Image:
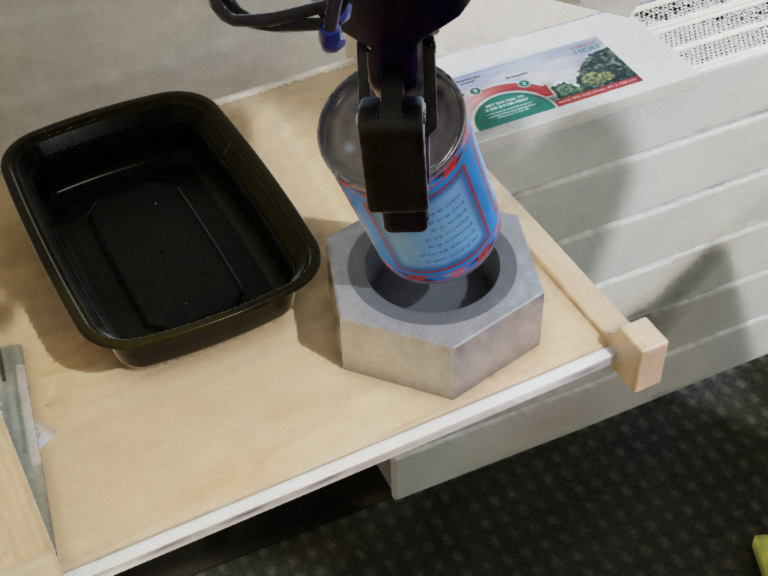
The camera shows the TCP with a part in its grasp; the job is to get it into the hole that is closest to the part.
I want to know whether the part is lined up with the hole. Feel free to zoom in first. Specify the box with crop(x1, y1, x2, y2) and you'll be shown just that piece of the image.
crop(310, 100, 570, 360)
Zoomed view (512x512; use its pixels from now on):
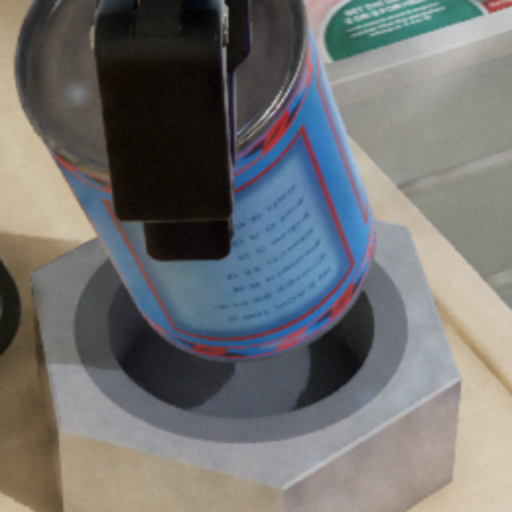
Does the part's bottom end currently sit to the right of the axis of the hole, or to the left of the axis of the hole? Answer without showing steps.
Right
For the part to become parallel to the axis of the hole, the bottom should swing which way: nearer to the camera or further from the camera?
Nearer
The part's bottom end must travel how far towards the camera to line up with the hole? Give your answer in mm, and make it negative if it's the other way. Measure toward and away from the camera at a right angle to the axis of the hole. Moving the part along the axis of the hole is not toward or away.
4.1
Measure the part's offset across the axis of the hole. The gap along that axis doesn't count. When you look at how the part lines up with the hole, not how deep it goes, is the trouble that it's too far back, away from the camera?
Yes
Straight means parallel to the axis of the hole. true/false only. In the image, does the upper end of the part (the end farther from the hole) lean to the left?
true
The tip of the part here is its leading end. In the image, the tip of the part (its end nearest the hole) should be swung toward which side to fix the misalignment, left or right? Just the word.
left
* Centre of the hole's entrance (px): [240, 323]
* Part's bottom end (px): [250, 247]
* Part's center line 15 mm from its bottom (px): [239, 223]
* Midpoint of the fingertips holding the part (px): [198, 145]
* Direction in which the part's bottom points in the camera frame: [0.24, 0.40, 0.88]
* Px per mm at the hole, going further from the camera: 2.3
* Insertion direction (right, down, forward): [0.02, 0.71, 0.70]
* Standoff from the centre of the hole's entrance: 26.1 mm
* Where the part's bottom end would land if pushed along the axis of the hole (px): [249, 313]
